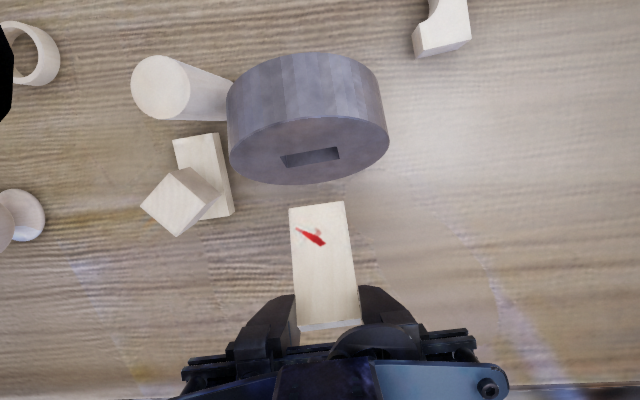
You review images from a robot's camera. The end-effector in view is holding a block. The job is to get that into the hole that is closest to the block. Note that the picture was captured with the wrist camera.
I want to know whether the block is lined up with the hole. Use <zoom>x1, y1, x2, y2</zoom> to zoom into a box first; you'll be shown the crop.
<zoom>150, 70, 460, 380</zoom>
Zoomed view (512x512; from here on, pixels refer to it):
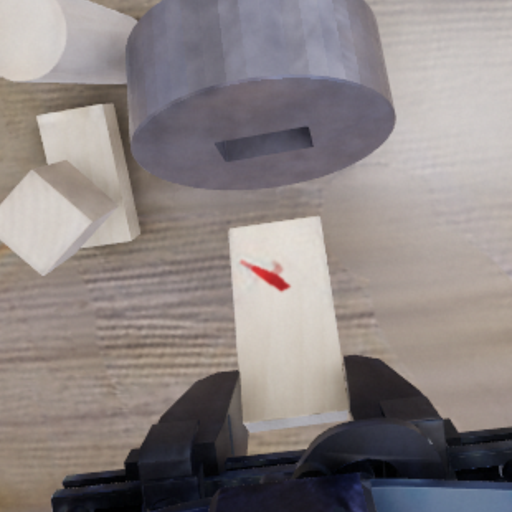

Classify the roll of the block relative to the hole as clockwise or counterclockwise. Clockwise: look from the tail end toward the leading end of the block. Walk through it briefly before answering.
Across its leading end, its midline runs from [231, 238] to [320, 225]
Matched to the hole, that would run from [232, 239] to [320, 223]
So it's rolled about 5° clockwise
Answer: clockwise

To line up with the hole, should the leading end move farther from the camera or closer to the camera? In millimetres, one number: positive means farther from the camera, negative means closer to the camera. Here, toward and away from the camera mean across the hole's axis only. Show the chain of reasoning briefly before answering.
Leading end at [275, 231], hole at [265, 145]
Gap along the axis ≈ 32.5 mm
Pushed straight in, it lands at [264, 141]
Its miss has a component of 3.8 px closer to the camera
Scale that way ≈ 1.18 px/mm
Offset = 3.8 / 1.18 = 3.2 mm
Answer: 3.2

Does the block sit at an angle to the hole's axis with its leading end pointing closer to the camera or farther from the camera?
farther

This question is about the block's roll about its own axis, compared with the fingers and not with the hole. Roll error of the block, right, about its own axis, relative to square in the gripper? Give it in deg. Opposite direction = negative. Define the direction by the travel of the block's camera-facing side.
-1

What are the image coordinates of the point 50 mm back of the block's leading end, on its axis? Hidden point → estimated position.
[294, 385]

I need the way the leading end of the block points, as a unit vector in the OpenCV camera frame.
[-0.11, -0.87, 0.49]

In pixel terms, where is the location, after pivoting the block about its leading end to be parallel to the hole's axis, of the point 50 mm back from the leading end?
[295, 389]

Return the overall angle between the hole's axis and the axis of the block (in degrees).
12°
